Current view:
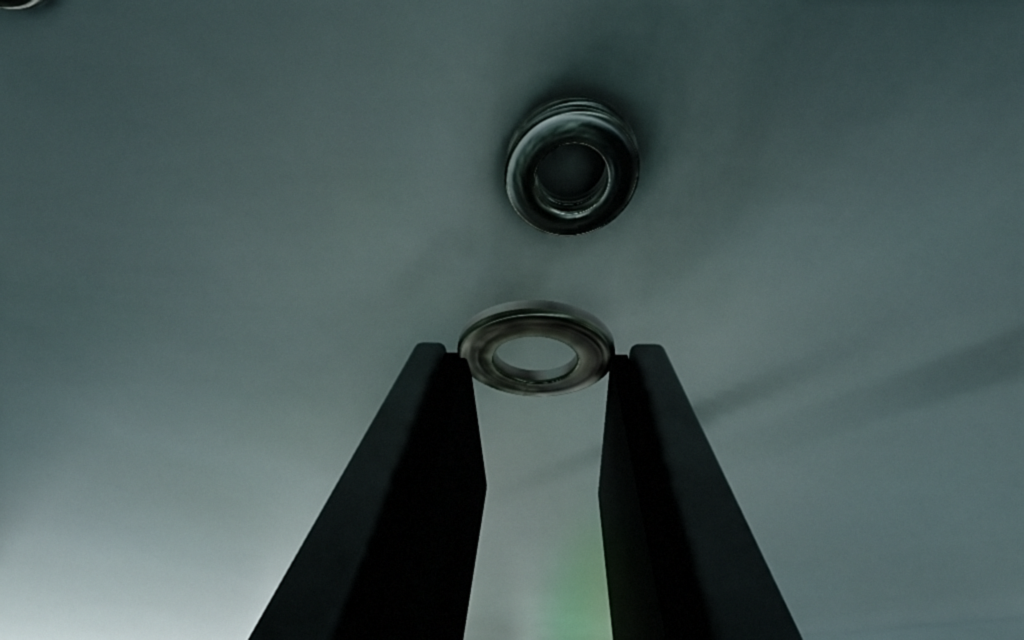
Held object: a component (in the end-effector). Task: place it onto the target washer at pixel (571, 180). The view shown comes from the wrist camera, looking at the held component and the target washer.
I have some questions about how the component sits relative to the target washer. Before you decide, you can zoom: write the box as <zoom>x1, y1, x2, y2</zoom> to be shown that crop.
<zoom>220, 0, 730, 510</zoom>
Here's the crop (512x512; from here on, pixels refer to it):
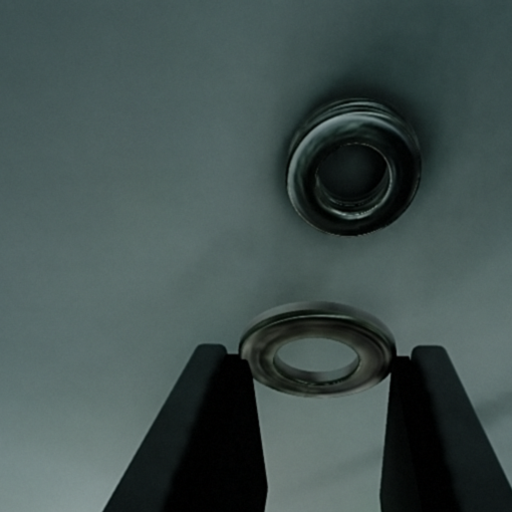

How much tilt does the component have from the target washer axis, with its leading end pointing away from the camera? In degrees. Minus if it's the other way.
-7

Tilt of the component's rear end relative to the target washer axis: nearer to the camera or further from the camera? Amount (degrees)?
7° further

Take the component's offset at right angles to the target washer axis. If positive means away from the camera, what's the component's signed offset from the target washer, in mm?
+11 mm

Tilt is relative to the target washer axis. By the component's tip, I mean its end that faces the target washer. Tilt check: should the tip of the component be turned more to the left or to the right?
left

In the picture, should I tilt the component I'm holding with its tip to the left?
Yes
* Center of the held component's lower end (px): (316, 349)
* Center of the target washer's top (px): (352, 181)
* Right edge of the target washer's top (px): (422, 175)
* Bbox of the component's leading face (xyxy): [240, 299, 395, 387]
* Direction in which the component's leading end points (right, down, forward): [0.06, -0.79, 0.61]

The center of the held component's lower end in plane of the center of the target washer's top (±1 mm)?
No
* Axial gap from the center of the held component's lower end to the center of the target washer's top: 22 mm
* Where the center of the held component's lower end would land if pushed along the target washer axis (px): (317, 248)
